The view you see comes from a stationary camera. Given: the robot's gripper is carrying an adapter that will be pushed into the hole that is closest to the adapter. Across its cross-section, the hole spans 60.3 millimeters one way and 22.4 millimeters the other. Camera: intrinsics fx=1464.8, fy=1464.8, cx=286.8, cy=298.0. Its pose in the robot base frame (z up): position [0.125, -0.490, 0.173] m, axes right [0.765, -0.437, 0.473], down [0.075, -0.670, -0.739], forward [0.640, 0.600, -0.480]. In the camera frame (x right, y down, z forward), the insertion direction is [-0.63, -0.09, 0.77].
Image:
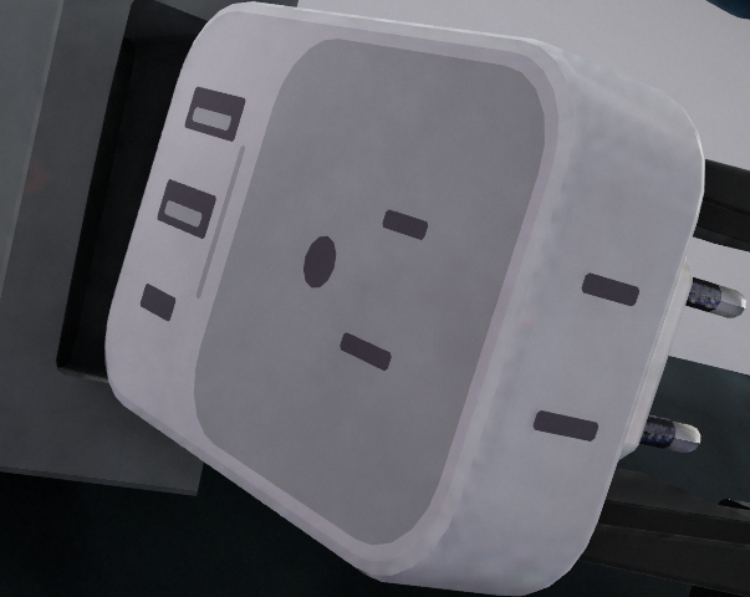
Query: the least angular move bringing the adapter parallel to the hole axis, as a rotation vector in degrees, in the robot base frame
[-9, 4, 6]

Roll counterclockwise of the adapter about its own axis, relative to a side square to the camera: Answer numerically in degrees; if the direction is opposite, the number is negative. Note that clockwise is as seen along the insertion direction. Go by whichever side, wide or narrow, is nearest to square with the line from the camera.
+5

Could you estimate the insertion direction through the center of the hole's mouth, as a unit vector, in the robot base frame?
[0.00, 0.80, -0.60]

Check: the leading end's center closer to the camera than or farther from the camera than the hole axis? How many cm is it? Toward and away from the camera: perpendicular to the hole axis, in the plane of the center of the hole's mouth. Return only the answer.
0.17 cm closer

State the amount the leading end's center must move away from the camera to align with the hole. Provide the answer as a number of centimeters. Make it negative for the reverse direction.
+0.17

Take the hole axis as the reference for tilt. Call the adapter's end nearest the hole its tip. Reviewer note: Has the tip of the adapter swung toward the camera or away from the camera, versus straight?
The tip has swung 7° away from the camera.

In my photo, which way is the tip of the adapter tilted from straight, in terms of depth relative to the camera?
Away from the camera

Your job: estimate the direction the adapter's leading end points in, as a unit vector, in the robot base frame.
[0.12, 0.88, -0.47]

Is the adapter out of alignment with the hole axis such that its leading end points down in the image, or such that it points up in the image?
up

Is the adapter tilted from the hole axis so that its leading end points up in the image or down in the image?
up

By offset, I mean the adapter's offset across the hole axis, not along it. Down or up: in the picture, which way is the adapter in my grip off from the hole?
down

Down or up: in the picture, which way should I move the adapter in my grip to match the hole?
up

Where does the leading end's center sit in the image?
(199, 206)

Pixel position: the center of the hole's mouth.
(149, 197)

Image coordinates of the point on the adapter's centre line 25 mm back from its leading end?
(285, 239)

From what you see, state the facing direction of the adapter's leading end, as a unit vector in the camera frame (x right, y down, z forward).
[-0.51, -0.23, 0.83]

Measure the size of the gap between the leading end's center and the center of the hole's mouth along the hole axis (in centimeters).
1.59

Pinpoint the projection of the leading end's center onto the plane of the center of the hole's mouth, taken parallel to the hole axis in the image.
(140, 201)

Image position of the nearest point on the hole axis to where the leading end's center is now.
(209, 201)
